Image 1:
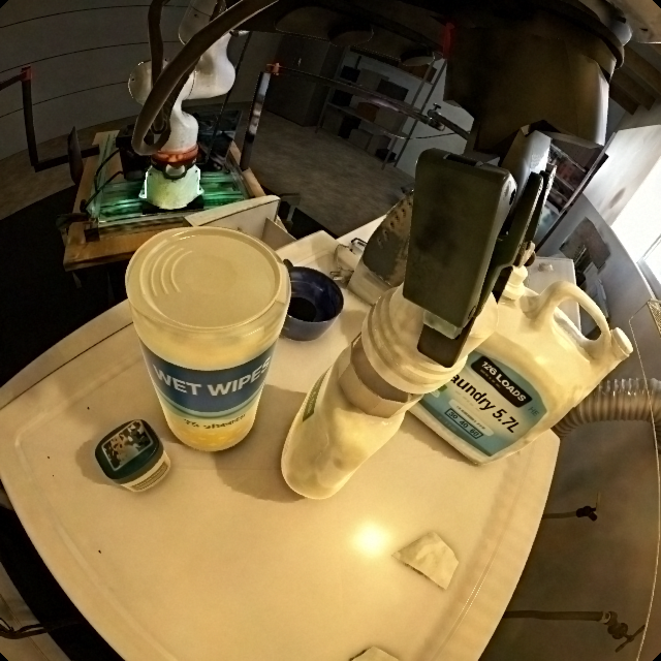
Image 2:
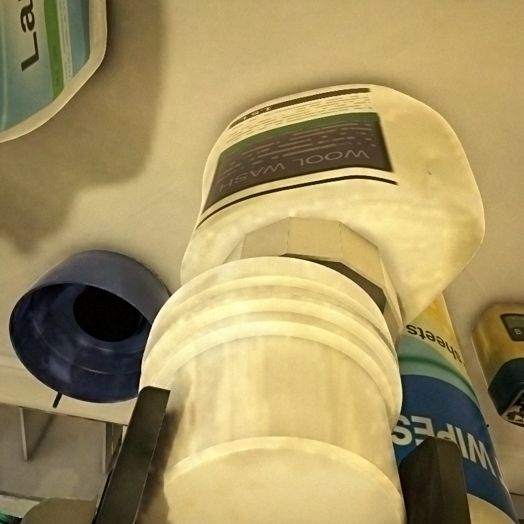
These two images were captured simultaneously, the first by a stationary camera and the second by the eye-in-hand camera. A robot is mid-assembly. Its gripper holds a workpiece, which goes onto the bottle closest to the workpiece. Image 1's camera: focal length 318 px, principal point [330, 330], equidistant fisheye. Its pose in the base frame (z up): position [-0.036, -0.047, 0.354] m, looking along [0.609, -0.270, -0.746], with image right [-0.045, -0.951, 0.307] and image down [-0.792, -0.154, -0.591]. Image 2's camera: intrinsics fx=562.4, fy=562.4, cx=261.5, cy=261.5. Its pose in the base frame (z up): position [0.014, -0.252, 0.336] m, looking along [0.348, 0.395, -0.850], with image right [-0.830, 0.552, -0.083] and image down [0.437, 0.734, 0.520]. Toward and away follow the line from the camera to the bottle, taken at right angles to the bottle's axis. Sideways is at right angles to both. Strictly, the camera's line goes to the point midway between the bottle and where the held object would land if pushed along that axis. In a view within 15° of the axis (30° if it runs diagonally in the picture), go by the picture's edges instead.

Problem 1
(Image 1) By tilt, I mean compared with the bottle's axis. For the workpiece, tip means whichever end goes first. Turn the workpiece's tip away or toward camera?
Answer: toward
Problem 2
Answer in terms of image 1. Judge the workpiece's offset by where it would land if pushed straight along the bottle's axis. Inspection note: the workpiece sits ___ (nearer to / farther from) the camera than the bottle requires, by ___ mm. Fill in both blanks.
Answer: Farther from, 10.8 mm
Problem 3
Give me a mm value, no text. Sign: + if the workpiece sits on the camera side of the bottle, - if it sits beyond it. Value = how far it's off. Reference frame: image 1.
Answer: -10.8
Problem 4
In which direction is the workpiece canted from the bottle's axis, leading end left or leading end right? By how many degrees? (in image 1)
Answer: Left, 3°
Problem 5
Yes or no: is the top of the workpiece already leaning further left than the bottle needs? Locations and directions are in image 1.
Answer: no
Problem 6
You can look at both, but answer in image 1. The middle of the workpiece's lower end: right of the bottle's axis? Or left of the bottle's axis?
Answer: Right
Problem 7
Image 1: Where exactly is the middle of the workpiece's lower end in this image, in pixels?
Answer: [409, 345]
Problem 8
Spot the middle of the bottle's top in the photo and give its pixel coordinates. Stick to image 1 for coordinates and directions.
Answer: [392, 362]
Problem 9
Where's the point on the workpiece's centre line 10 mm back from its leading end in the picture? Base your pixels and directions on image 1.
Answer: [416, 338]
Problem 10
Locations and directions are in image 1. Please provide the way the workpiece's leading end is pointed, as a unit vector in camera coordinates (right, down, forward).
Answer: [-0.30, 0.52, 0.80]
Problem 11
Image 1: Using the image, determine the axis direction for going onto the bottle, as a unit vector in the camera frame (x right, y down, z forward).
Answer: [-0.31, 0.59, 0.75]
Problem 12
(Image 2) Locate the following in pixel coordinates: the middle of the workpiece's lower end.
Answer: [269, 355]
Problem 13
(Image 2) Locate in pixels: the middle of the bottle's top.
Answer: [303, 337]
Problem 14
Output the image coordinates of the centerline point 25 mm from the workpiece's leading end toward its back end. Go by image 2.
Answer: [269, 413]
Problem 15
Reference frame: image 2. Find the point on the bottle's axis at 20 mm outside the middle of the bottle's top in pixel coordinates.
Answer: [302, 378]
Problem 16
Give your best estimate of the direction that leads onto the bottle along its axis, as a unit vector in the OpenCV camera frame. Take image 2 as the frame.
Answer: [0.08, -0.52, 0.85]
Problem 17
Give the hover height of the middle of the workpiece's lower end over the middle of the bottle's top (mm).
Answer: 13.1 mm
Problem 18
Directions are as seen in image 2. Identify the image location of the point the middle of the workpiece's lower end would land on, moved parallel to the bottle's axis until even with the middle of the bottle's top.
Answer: [272, 329]
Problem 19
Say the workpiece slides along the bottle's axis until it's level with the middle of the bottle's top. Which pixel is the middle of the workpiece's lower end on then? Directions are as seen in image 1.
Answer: [400, 355]
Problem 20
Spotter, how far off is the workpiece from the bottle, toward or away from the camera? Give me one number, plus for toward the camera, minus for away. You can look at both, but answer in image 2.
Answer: +2.1 mm
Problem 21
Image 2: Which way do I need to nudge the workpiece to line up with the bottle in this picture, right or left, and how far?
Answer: Right, 10.6 mm
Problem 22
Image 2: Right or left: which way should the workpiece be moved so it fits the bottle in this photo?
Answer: right
